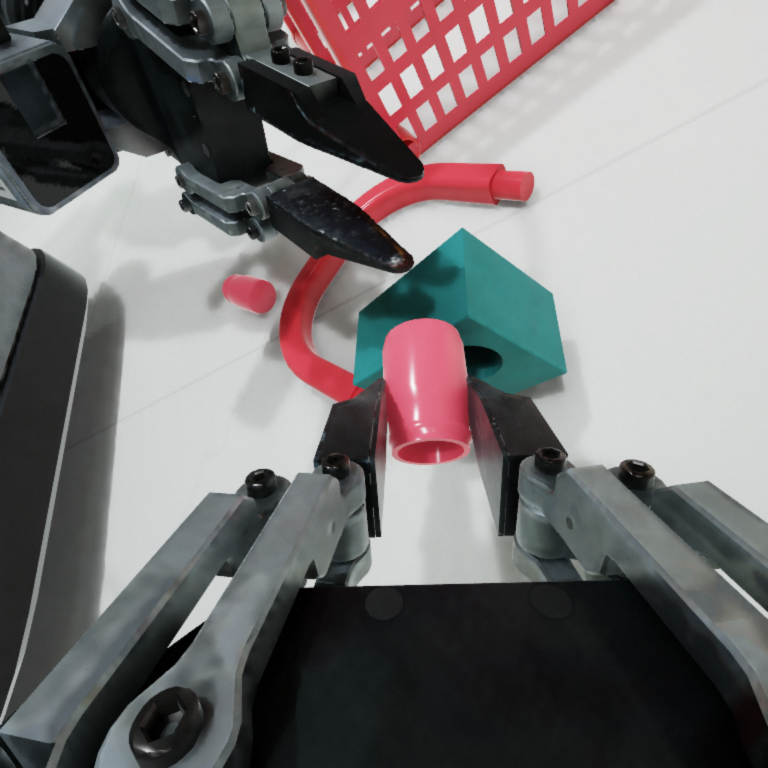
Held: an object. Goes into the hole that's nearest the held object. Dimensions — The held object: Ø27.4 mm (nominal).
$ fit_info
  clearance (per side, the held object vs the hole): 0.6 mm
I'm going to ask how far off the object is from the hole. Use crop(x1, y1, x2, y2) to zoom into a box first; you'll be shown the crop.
crop(230, 130, 590, 490)
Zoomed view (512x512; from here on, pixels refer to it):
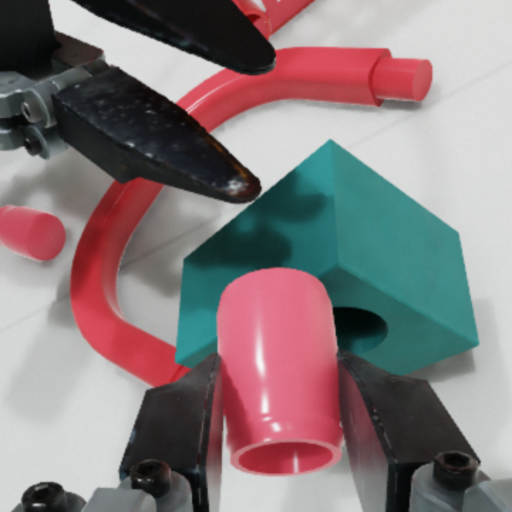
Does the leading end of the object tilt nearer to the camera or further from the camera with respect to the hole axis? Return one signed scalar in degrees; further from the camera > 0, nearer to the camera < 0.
1
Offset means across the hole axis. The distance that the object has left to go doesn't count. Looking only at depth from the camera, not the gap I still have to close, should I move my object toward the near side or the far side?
Toward the far side.
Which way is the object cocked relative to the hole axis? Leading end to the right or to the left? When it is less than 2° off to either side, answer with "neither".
left
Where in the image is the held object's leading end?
(272, 295)
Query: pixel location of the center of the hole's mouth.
(334, 334)
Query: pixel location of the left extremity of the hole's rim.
(282, 336)
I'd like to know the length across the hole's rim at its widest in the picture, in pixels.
106 px
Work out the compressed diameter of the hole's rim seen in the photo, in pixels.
52 px
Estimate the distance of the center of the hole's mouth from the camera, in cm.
16.7 cm
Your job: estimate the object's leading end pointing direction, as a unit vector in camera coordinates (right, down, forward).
[-0.02, -0.87, 0.48]
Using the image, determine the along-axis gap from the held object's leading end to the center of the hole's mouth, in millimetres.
1.7 mm
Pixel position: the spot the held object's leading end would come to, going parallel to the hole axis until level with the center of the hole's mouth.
(272, 290)
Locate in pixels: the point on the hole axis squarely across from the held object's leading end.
(335, 339)
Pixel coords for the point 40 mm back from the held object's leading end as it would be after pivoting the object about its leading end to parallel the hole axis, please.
(273, 451)
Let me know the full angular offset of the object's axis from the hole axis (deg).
4°
